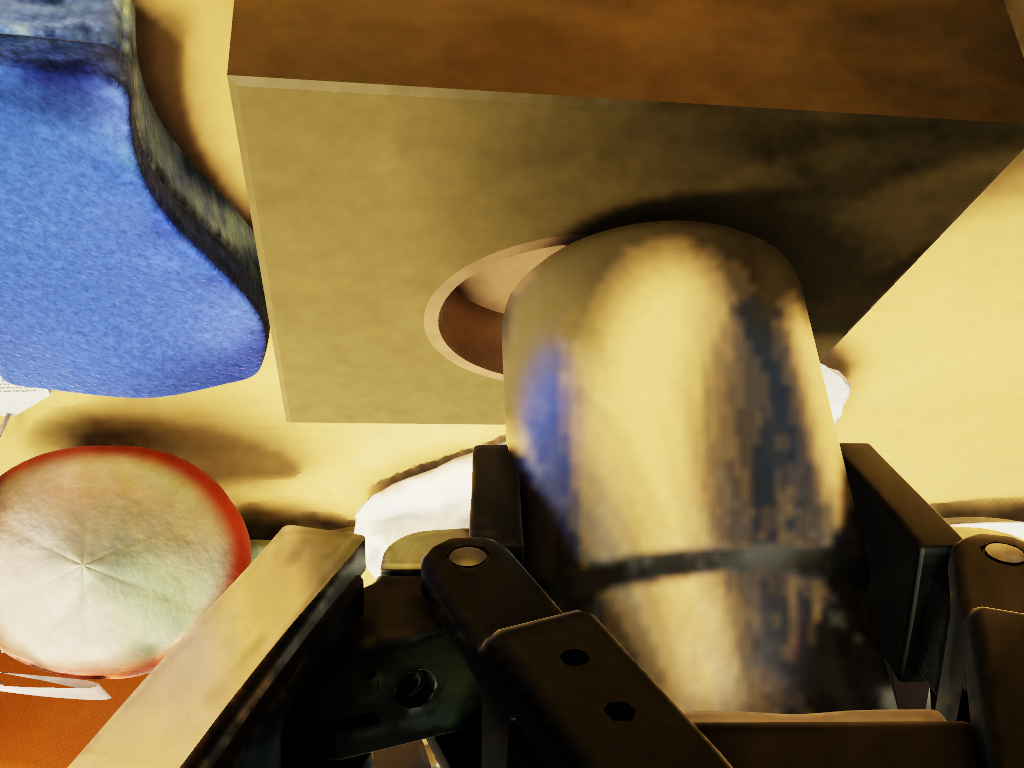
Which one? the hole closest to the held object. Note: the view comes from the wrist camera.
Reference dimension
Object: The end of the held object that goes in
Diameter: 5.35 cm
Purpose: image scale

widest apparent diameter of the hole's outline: 286 px
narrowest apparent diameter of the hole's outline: 136 px
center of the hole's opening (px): [580, 320]

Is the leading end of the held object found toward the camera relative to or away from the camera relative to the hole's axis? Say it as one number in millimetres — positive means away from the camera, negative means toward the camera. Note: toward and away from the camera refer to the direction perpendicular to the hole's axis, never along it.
-13.8

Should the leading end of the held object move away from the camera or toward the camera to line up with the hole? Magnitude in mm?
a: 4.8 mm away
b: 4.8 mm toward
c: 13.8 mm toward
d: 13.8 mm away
d
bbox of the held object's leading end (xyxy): [513, 213, 782, 355]
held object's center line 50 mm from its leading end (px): [682, 562]
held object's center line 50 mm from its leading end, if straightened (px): [678, 564]
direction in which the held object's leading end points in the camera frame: [-0.06, -0.90, 0.44]
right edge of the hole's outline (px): [724, 305]
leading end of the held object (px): [646, 293]

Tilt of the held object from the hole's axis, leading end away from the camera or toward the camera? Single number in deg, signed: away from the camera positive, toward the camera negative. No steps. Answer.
+1

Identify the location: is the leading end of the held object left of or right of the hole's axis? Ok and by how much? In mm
right, 12.8 mm
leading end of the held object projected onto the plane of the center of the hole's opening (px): [644, 277]
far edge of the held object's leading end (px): [648, 353]
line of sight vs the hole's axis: 62°
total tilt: 1°
